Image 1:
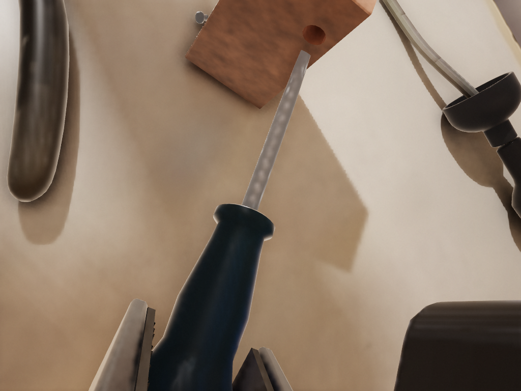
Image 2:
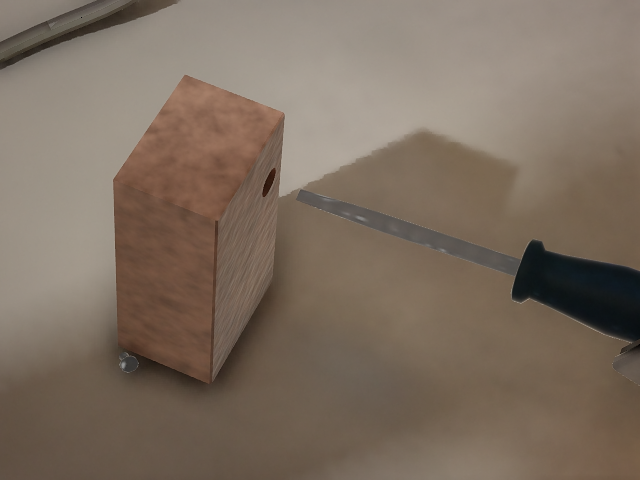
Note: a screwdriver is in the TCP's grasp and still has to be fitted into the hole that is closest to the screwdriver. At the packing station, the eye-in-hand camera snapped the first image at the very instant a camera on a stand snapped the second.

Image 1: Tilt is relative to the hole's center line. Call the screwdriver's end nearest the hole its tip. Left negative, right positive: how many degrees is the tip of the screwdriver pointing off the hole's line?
-3°
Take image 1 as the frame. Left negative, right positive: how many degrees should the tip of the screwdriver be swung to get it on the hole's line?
3°
